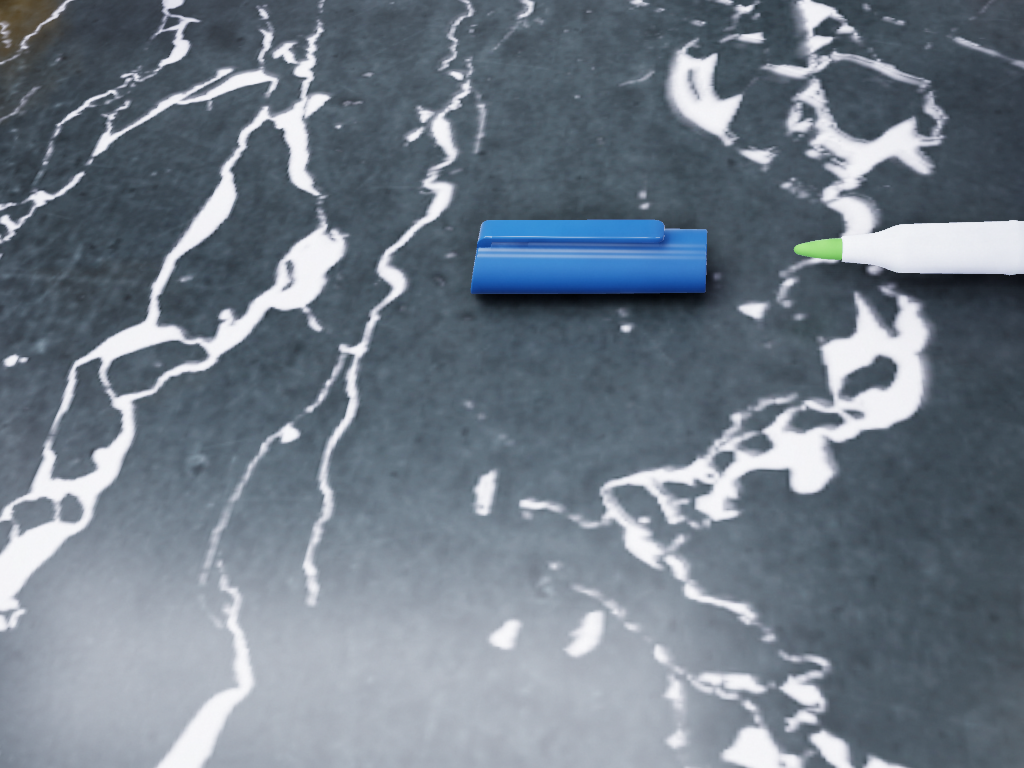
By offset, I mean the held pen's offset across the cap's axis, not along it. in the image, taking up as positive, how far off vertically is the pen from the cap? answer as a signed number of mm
+1.9 mm
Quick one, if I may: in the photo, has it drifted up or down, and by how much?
Up, 1.9 mm
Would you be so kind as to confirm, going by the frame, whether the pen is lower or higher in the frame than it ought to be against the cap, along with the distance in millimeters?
Higher, 1.9 mm
